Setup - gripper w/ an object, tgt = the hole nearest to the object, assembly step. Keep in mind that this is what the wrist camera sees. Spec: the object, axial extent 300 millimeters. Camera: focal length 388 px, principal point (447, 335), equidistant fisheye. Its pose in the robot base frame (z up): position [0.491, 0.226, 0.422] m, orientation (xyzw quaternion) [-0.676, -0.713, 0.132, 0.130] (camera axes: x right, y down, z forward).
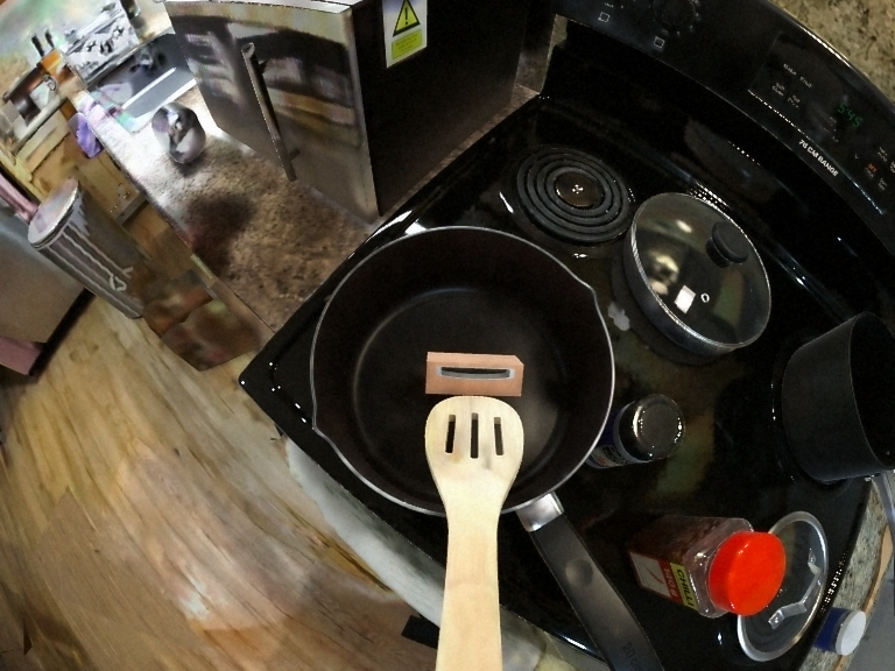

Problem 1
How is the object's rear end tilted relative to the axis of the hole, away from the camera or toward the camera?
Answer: away

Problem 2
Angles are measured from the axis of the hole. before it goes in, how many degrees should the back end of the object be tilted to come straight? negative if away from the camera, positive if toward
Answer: +9°

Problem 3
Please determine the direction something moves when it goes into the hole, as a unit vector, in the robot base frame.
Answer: [-0.50, -0.05, -0.86]
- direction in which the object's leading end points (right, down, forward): [0.07, -0.35, 0.93]
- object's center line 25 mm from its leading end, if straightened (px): (479, 411)
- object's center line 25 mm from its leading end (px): (475, 418)
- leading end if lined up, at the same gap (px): (475, 374)

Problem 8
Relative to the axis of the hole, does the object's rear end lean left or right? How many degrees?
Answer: 9° left

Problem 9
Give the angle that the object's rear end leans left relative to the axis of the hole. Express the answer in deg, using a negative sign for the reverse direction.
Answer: 9

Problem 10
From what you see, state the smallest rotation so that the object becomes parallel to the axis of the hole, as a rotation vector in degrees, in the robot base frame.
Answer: [-4, -12, 3]
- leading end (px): (475, 398)

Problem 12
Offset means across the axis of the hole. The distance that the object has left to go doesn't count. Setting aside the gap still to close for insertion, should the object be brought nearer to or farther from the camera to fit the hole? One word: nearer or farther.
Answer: nearer

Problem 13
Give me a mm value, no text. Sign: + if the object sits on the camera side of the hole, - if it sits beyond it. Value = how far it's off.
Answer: -16.7

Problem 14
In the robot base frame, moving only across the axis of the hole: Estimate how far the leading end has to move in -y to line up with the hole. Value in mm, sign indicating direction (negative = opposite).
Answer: 0.8

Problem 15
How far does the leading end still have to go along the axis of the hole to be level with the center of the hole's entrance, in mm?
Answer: Can't tell exactly at this size: about 0 to 17 mm. A closer look would settle it.
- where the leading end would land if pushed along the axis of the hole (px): (475, 398)
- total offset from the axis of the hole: 17.7 mm
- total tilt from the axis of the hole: 13°
